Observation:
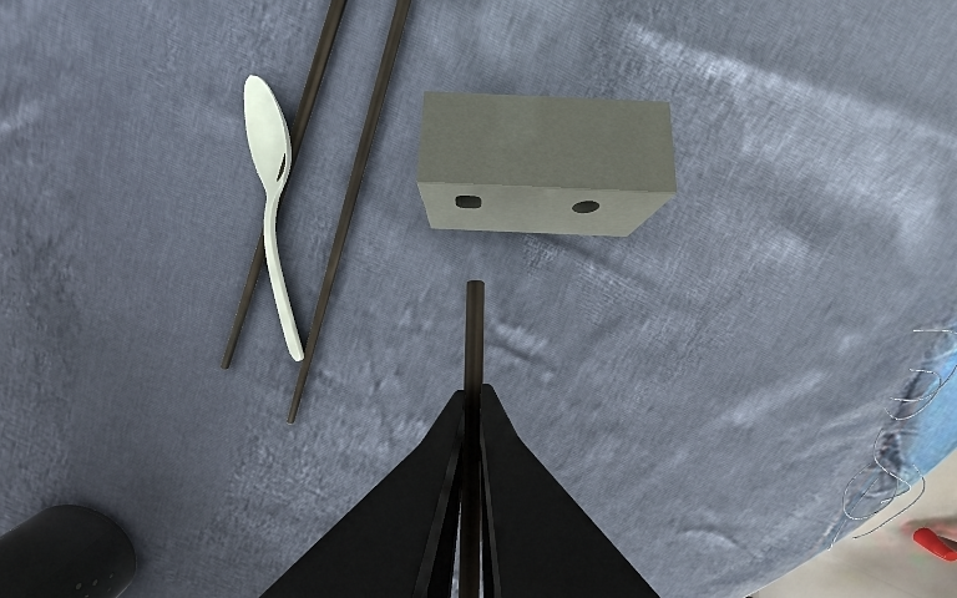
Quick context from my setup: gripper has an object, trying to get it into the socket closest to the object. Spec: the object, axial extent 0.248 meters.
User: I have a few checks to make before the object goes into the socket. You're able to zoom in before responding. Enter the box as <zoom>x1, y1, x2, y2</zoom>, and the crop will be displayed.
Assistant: <zoom>310, 130, 580, 400</zoom>
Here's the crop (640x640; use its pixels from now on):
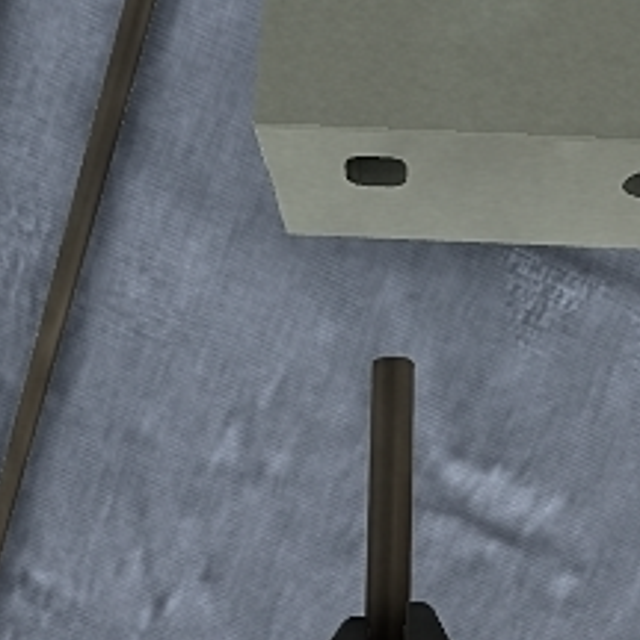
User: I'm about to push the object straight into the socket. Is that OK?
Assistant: Not yet. Shift the object 3.9 mm to the left and 3.0 mm away from the viewer. Then slide it straight in.
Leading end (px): [392, 361]
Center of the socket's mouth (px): [376, 172]
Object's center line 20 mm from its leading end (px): [390, 497]
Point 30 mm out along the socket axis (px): [366, 355]
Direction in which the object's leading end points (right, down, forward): [0.02, -0.98, 0.22]
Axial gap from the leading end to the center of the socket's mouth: 31.5 mm
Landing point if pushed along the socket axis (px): [401, 164]
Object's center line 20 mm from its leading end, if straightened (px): [386, 497]
